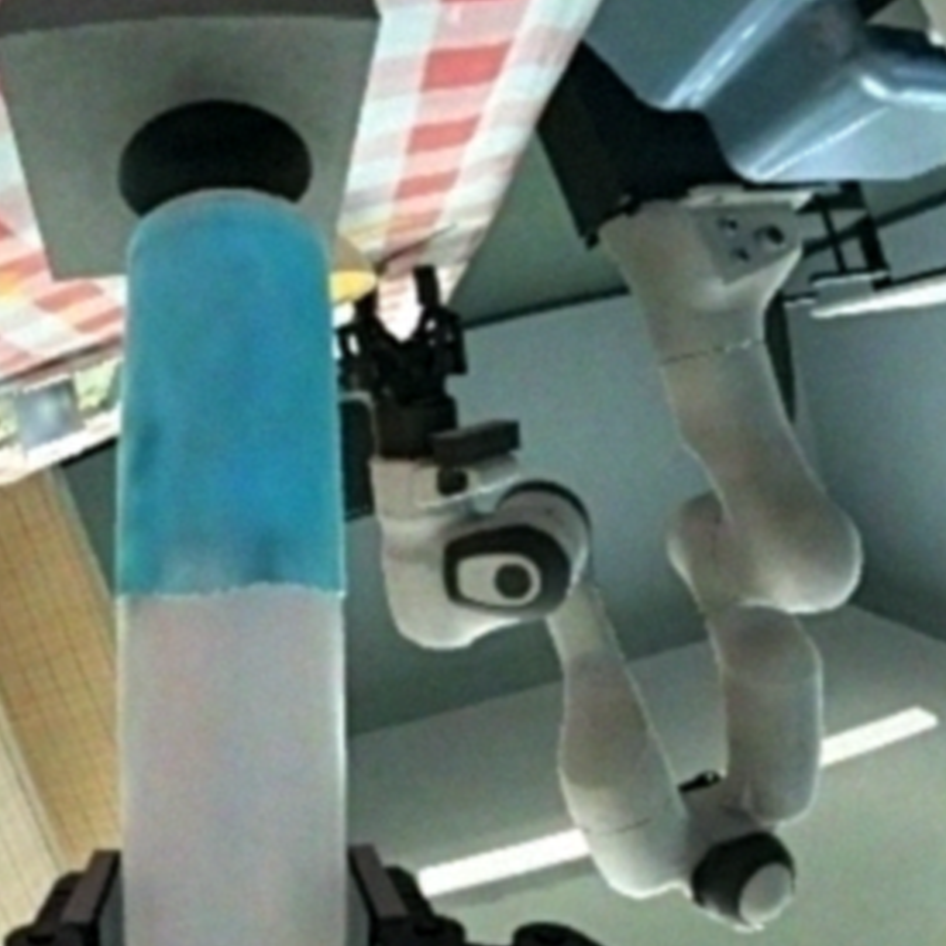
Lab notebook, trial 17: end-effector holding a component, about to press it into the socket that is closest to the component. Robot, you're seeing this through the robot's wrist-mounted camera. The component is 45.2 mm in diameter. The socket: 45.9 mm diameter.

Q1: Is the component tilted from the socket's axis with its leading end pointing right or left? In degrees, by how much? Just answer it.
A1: 3.3° right
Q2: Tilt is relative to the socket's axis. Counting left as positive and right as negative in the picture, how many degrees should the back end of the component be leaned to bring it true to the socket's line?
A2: -3.3°
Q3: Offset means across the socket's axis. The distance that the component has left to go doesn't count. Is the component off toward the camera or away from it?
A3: away
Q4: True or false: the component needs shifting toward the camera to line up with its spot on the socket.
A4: True
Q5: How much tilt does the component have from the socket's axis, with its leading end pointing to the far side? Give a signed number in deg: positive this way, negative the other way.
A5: -7.0
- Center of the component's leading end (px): x=228, y=241
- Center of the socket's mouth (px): x=214, y=173
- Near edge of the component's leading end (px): x=224, y=184
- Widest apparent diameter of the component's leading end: 190 px
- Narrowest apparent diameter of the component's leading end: 105 px
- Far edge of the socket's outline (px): x=219, y=236
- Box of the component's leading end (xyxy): [133, 184, 323, 289]
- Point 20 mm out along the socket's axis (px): x=217, y=229
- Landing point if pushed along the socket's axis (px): x=224, y=187
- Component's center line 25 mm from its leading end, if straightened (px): x=234, y=323
